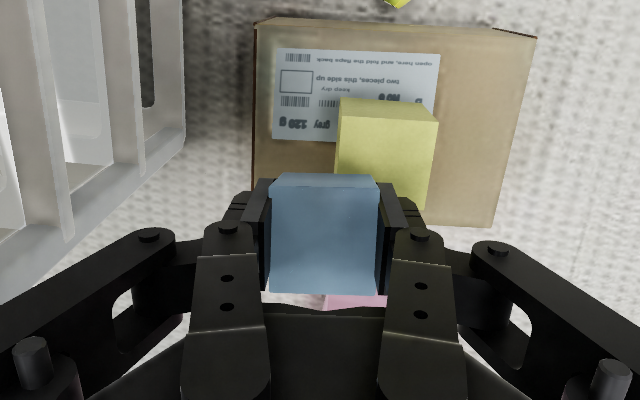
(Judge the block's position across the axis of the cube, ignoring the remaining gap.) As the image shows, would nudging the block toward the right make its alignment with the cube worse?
No
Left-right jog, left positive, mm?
-23.2 mm
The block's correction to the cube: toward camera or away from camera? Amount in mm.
Toward camera, 17.7 mm.
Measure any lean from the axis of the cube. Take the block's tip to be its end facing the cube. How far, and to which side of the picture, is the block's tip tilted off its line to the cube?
2° to the left
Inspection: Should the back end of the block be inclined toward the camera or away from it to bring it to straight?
The back end should be inclined 13° away from the camera.
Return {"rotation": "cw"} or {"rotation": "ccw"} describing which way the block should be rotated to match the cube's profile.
{"rotation": "cw"}
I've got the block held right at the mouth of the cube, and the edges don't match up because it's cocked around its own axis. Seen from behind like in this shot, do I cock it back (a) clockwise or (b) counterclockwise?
a
